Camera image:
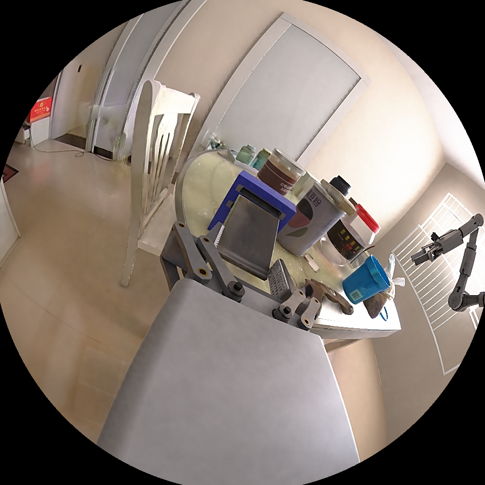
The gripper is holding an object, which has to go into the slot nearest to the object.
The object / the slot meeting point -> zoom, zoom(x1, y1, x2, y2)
zoom(210, 160, 330, 280)
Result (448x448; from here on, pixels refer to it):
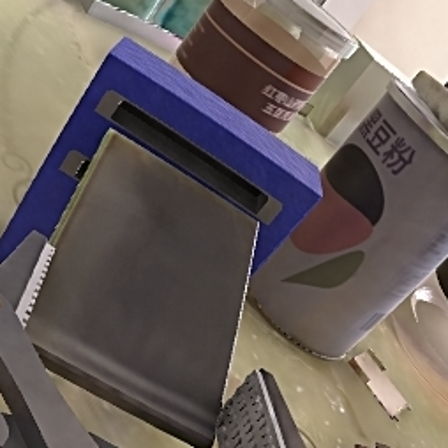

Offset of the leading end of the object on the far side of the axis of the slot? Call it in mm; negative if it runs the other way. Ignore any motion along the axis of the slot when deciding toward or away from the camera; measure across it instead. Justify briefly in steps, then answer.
Leading end at (184, 179), slot at (191, 157)
Gap along the axis ≈ 17.7 mm
Pushed straight in, it lands at (189, 162)
Its miss has a component of 5.2 px further from the camera
Scale that way ≈ 2.2 px/mm
Offset = 5.2 / 2.2 = 2.4 mm
So: +2.4

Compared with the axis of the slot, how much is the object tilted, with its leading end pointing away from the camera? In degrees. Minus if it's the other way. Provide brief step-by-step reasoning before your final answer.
If it were straight, the object would be seen about 25° from end-on
It's seen about 38° from end-on
Its rear end leans 38 - 25 = 13° further from the camera, so its leading end points nearer to the camera
So: -13

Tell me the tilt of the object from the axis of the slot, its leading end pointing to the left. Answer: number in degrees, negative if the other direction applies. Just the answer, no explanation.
-1

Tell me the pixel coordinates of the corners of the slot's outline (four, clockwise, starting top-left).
(122, 98), (270, 197), (256, 214), (109, 118)

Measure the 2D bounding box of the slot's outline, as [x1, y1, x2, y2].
[109, 98, 270, 214]

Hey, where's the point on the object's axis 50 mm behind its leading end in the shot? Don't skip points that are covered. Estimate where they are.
(154, 266)

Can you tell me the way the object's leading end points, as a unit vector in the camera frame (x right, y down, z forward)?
[0.27, -0.73, 0.63]

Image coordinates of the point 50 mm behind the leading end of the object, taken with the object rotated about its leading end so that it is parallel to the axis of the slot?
(165, 241)
